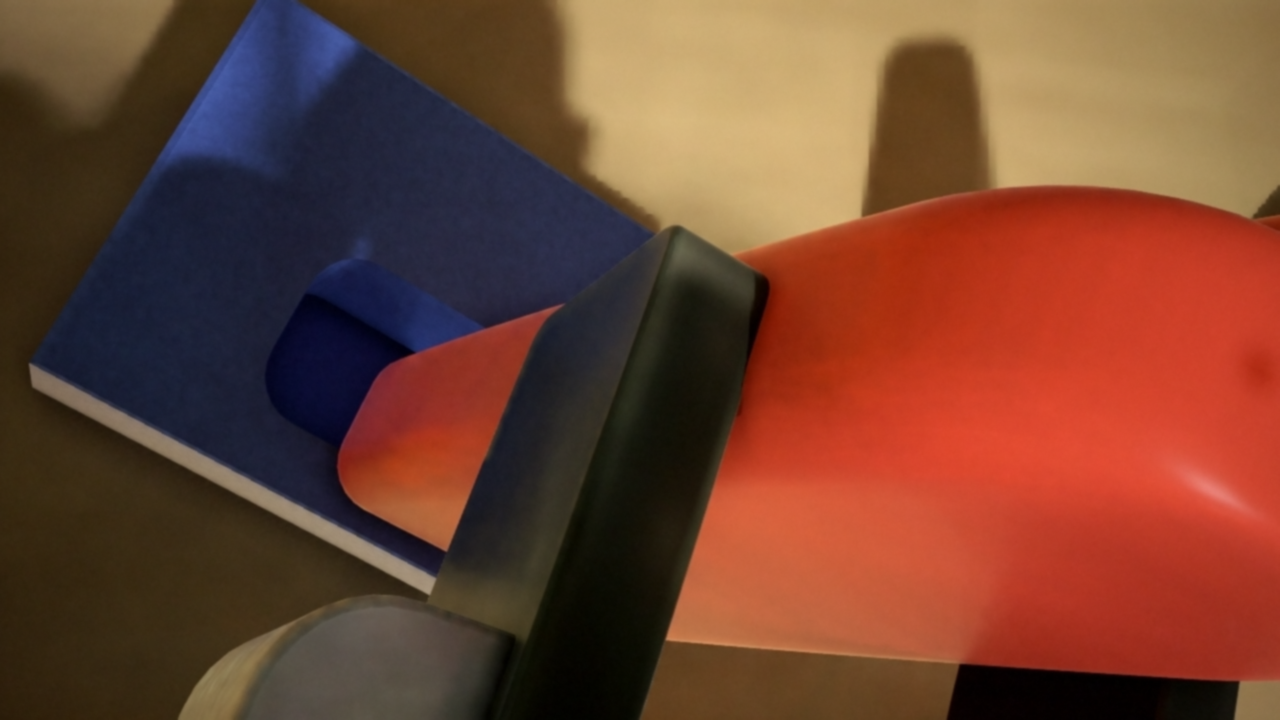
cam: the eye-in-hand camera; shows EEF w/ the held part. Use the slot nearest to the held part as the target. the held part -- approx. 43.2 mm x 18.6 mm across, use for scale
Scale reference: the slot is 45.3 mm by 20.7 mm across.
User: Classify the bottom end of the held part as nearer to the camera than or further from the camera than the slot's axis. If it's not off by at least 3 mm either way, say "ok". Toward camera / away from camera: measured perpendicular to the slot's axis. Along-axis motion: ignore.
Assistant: Further
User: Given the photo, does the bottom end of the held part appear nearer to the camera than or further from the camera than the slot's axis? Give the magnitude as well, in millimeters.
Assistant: Further, 5.9 mm
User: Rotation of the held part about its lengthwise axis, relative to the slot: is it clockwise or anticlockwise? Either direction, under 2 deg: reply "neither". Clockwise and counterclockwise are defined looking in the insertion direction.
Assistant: neither
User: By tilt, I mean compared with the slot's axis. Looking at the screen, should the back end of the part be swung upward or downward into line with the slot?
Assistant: downward
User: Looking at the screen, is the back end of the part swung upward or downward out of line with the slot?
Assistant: upward
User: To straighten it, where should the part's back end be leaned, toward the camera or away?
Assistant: It should be leaned toward the camera.
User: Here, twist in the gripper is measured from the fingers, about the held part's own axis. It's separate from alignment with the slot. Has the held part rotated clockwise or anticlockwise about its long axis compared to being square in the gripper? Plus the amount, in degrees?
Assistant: 0 deg
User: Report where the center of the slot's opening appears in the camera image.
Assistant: (462, 415)
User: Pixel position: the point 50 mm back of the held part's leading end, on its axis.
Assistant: (730, 478)
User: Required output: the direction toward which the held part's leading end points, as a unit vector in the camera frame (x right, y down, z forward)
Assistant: [-0.43, 0.12, 0.89]
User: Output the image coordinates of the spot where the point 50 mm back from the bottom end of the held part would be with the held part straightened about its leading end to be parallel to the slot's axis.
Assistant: (704, 513)
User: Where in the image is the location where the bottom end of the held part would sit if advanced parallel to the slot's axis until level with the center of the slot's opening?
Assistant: (511, 498)
